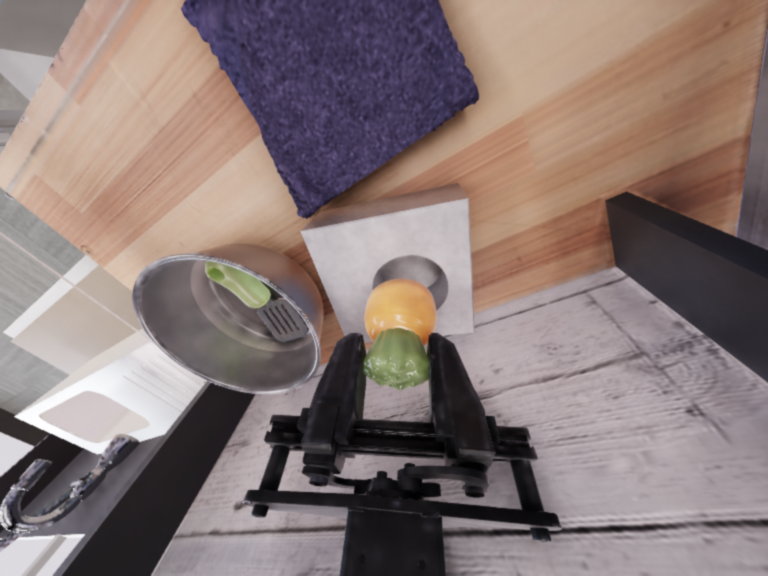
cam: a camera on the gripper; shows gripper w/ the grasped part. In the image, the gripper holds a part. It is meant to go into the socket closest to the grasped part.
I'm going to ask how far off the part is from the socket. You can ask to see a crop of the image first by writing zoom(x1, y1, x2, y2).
zoom(270, 250, 470, 450)
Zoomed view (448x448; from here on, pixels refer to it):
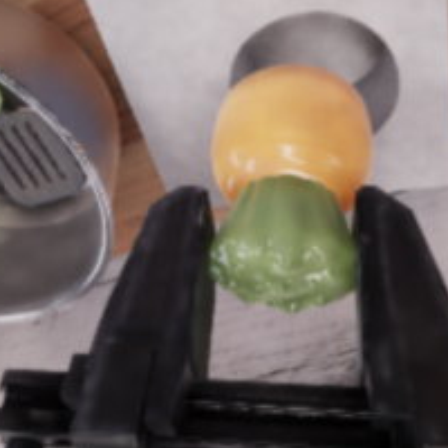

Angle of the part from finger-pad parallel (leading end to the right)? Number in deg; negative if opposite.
1

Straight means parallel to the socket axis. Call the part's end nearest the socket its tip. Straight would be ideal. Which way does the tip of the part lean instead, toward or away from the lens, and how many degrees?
Toward the lens, 10°

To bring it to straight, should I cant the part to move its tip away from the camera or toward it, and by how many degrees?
Tip away from the camera, 10°

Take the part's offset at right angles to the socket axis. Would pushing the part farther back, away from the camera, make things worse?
Yes

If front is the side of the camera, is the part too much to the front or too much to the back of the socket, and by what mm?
Too much to the back, 6.0 mm.

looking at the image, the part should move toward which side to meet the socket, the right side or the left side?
the right side

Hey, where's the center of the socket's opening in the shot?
[312, 89]

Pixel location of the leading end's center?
[294, 113]

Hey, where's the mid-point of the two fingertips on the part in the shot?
[284, 212]

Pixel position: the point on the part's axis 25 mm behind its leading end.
[289, 192]

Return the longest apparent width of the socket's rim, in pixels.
170 px

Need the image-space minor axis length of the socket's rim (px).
143 px

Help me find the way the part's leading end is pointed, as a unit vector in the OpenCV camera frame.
[0.09, -0.69, 0.72]

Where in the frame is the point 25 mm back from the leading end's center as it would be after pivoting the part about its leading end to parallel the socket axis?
[289, 180]

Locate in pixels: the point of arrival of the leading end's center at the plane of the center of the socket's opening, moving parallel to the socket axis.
[294, 107]
